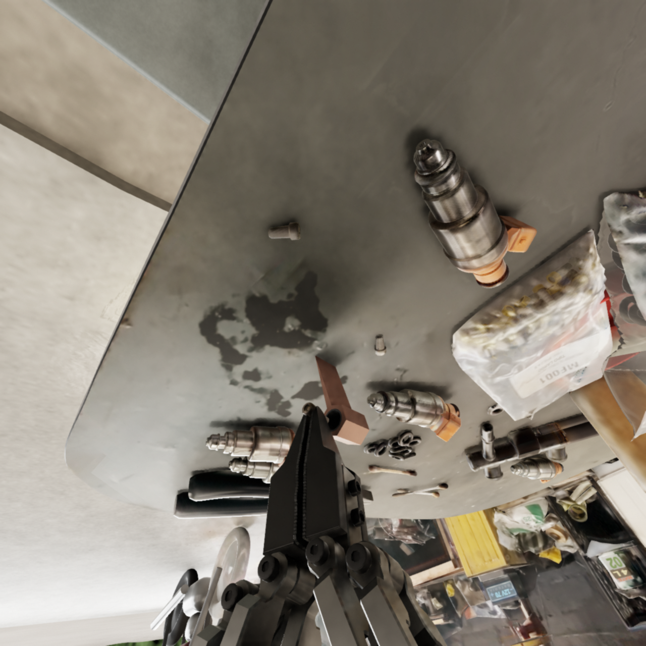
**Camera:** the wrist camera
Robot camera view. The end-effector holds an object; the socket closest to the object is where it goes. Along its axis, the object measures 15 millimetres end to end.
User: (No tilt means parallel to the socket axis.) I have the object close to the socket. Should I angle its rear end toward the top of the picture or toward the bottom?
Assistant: Bottom

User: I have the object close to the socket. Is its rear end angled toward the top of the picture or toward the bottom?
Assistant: Top

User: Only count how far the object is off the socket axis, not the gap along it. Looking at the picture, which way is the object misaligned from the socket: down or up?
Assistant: Down

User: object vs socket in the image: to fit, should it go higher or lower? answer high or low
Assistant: high

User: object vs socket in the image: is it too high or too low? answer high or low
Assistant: low
